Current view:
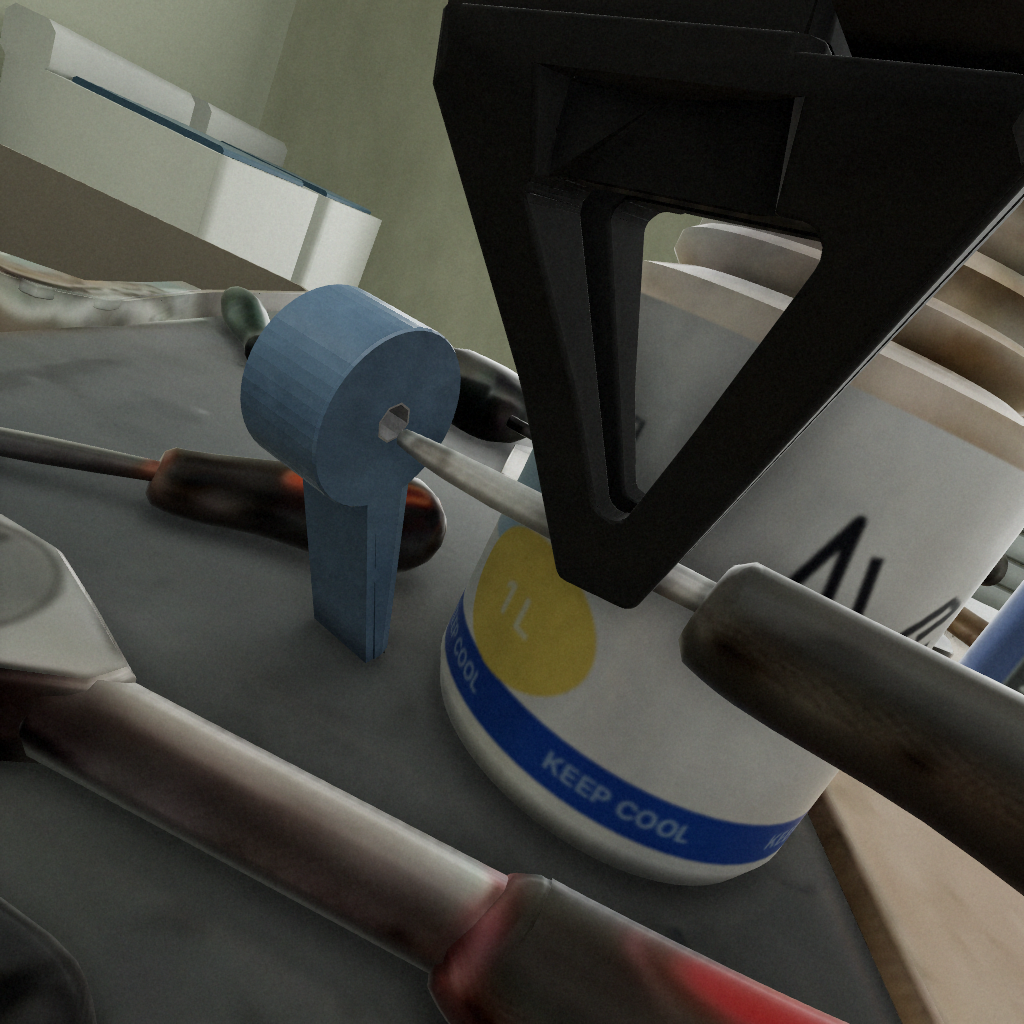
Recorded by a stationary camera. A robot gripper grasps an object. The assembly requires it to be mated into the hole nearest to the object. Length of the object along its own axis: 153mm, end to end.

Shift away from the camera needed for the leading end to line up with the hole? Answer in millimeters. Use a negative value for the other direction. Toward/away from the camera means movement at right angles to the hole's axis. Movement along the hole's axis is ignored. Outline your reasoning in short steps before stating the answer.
Leading end at [401, 436], hole at [394, 422]
Gap along the axis ≈ 3.6 mm
Pushed straight in, it lands at [388, 427]
Its miss has a component of 2.1 px towards the camera
Scale that way ≈ 3.02 px/mm
Offset = 2.1 / 3.02 = 0.7 mm
So: 0.7
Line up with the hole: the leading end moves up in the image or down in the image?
up
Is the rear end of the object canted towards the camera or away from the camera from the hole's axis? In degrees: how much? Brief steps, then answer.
Leading end at [401, 436]
50 mm back along its center line: [622, 565]
If it were straight, that would be at [612, 577]
The difference has a component of 1.8 px away from the camera
At about 1.41 px/mm, that's 1.8 / 1.41 = 1.3 mm
Its rear end leans asin(1.3 / 50) = 1° that way, so its leading end points towards the camera
So: away, 1°
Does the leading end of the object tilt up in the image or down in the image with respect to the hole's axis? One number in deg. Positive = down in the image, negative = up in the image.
3
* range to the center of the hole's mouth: 13.9 cm
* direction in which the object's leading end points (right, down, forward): [-0.80, -0.47, 0.37]
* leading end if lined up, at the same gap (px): [407, 431]
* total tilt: 3°
